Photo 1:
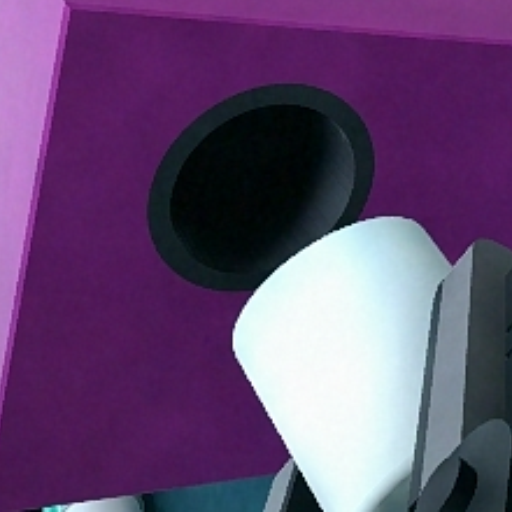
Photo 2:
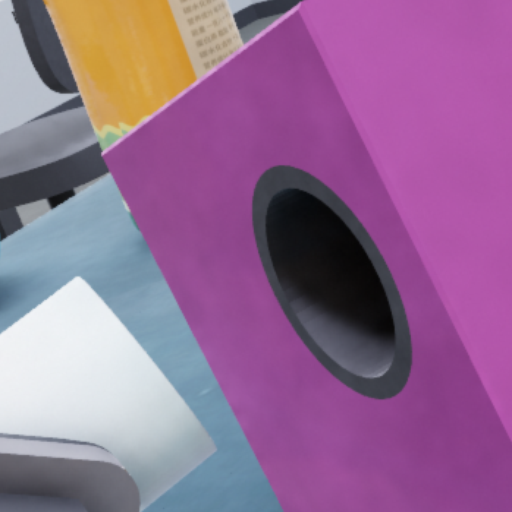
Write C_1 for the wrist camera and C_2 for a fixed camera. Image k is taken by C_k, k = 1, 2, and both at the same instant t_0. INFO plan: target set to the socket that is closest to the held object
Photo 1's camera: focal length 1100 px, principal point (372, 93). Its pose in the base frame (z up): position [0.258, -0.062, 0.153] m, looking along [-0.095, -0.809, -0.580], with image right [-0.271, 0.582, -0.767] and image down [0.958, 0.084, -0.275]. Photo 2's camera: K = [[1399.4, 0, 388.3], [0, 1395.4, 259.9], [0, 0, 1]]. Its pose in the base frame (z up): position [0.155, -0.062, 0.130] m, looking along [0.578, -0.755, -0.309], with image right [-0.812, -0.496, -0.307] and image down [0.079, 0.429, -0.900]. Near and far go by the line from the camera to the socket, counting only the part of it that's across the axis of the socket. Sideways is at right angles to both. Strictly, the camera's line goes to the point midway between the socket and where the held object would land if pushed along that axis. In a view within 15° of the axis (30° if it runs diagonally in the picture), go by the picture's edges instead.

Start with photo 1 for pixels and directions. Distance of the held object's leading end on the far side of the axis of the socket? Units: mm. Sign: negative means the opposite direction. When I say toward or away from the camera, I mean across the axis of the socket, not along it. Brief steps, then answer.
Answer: Photo 1: leading end at (333, 294), socket at (265, 191)
Photo 2: leading end at (148, 363), socket at (327, 284)
Let g be the gap along the axis, d the offset away from photo 1's camera, and s the offset to the right in photo 1
s ≈ -0.4 mm
In photo 1 it looks 13.8 mm out along the axis: 0.63 g + 0.78 d = 13.8
In photo 2 it looks 22.0 mm out along the axis: 0.9 g + 0.35 d - 0.26 s = 22.0
Solving: g = 25.4 mm, d = -2.9 mm
=> -2.9

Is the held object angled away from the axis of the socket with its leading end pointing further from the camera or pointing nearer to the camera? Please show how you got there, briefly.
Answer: If it were straight, the held object would be seen about 45° from end-on
It's seen about 63° from end-on
Its back end leans 63 - 45 = 18° further from the camera, so its leading end points nearer to the camera
=> nearer

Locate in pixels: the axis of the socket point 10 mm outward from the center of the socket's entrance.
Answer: (294, 233)

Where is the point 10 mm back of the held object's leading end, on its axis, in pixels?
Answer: (379, 365)

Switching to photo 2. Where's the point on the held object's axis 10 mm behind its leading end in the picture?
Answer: (76, 419)

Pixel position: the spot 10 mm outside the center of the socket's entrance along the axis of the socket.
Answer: (261, 320)

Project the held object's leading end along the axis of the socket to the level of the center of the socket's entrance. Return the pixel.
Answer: (326, 266)

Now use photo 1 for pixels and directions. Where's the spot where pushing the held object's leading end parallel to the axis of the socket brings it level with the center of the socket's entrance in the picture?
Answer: (254, 179)

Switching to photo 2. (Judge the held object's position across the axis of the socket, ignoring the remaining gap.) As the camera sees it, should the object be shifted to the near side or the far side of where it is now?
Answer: the far side

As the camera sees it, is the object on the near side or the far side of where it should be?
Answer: the near side
